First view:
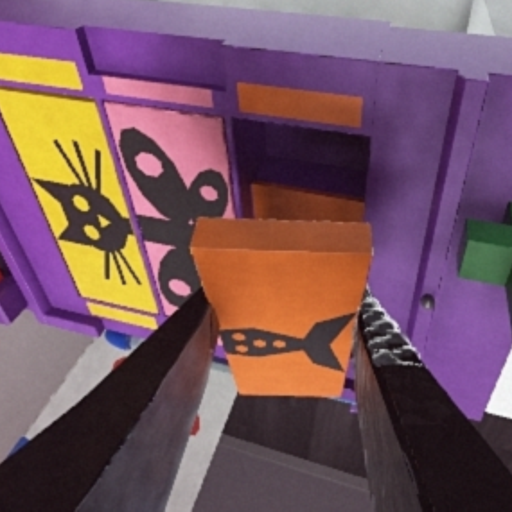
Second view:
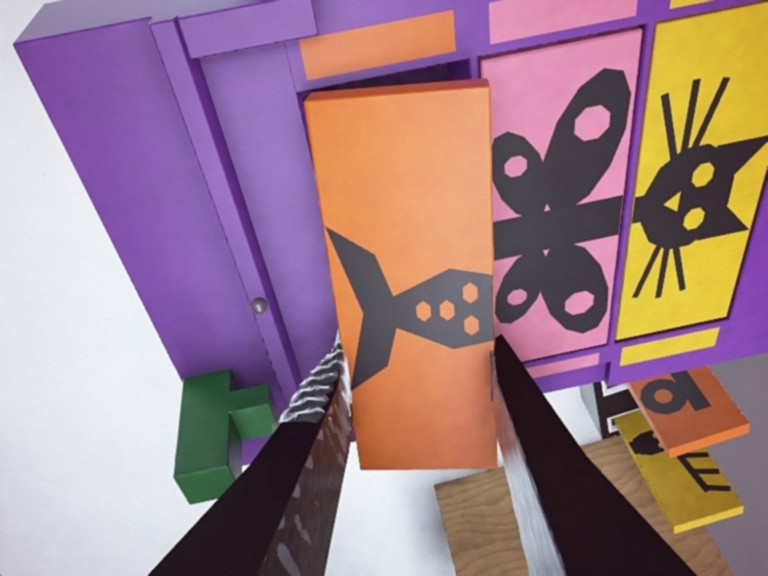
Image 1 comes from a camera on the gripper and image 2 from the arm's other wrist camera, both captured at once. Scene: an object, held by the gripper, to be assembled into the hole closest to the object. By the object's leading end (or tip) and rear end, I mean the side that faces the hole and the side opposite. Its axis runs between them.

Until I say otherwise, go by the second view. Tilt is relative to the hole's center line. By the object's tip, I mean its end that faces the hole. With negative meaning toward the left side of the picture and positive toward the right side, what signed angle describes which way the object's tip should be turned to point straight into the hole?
-11°
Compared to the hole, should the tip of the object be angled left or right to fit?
Left.
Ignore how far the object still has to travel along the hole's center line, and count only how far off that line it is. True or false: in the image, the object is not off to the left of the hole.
False
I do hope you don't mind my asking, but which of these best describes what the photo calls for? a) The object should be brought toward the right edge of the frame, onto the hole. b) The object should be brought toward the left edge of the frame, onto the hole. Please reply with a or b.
a
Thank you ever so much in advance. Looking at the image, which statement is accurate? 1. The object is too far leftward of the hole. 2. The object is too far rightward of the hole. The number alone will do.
1
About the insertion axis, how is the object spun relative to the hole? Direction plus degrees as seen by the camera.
CW 3°
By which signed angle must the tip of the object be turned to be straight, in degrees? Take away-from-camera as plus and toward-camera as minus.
-13°
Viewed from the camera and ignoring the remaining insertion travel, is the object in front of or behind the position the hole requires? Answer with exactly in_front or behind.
in_front
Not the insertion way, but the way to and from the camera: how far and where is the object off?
3 mm too close to the camera
